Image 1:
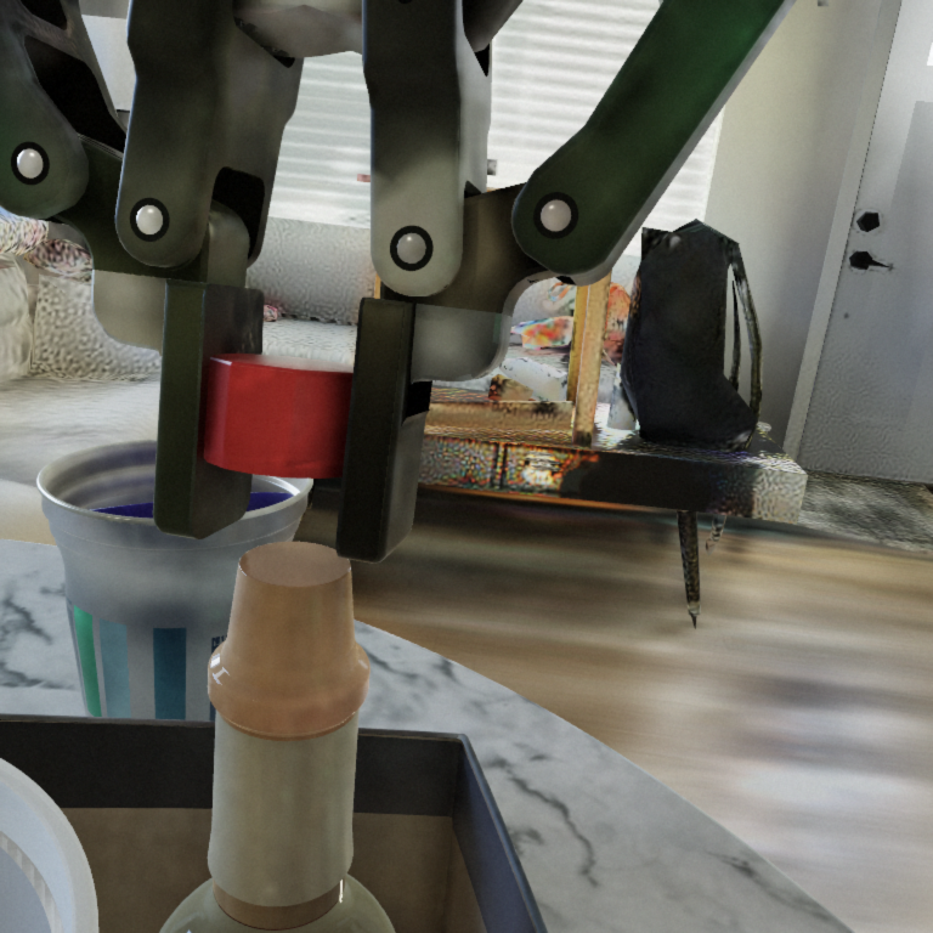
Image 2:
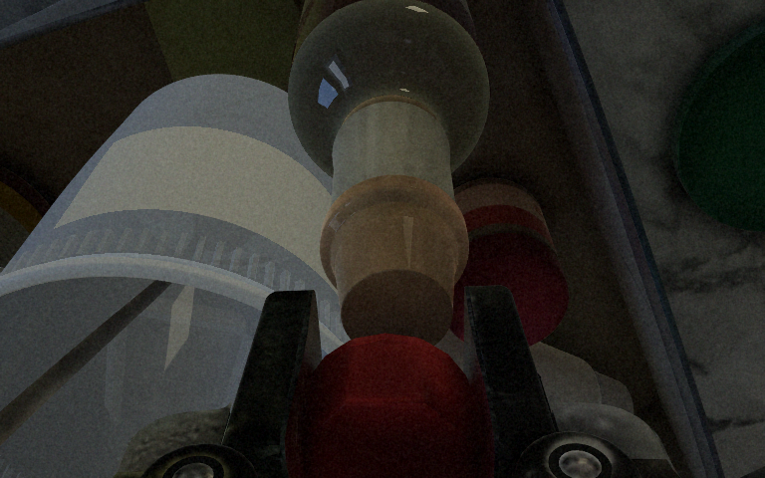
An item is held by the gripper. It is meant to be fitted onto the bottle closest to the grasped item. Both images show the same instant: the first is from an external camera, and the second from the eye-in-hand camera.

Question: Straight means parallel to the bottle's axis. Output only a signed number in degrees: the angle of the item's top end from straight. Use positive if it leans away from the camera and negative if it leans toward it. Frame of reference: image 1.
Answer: 8
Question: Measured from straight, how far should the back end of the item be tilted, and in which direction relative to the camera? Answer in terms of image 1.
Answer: 8°, toward the camera
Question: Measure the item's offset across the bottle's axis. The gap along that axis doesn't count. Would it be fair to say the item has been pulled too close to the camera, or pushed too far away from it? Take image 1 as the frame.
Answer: pulled
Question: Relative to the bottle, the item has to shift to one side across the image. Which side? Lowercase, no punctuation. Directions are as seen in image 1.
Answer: right
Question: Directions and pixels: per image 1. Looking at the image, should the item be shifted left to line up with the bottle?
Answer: No
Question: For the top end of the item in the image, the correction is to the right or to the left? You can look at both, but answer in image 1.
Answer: left
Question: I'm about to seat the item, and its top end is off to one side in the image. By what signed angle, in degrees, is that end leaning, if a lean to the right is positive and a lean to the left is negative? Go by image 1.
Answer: 2°
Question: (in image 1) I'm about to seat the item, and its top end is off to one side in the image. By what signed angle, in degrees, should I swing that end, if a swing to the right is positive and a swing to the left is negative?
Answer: -2°
